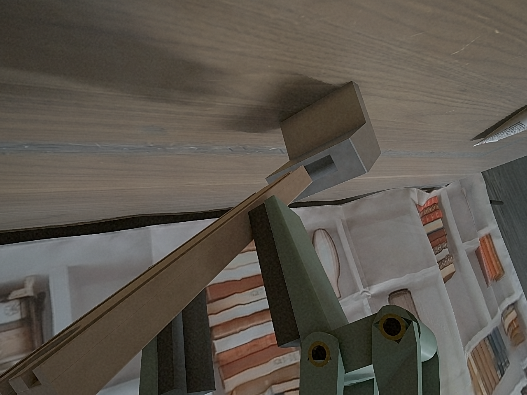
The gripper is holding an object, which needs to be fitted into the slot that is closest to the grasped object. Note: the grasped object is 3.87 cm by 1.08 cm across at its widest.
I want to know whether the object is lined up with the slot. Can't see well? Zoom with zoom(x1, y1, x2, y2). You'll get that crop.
zoom(90, 20, 410, 340)
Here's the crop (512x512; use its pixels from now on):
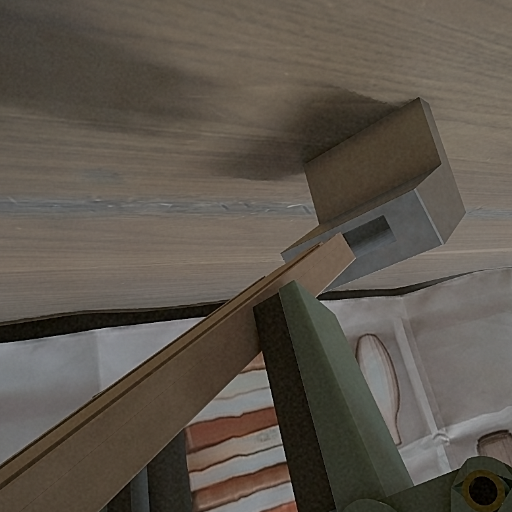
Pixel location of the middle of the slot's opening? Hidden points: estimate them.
(349, 246)
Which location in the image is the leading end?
(320, 256)
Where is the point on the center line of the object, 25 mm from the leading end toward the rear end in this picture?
(296, 276)
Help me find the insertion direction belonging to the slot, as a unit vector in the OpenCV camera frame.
[0.47, -0.38, 0.80]
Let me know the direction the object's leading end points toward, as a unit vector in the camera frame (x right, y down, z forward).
[0.41, -0.32, 0.86]
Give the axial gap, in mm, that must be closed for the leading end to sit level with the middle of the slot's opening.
20 mm
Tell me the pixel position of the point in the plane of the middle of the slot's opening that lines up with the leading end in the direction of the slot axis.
(340, 240)
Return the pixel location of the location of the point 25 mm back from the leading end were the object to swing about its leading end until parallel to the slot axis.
(292, 280)
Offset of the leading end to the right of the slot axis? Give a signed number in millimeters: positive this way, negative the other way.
-4
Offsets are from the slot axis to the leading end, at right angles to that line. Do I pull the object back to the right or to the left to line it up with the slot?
right
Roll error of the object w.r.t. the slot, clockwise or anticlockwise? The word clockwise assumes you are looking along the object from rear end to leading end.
anticlockwise
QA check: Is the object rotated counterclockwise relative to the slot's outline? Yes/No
Yes
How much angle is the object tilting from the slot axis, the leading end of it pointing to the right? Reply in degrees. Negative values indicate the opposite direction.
-4
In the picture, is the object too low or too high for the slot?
It's too high in the picture.
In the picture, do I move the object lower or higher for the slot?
Move it lower in the picture.
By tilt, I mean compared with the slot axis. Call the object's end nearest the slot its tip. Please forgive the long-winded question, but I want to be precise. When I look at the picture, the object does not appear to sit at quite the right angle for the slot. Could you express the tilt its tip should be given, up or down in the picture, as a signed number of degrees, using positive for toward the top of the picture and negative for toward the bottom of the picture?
+5°
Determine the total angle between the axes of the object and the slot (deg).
6
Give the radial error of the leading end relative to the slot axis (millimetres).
5
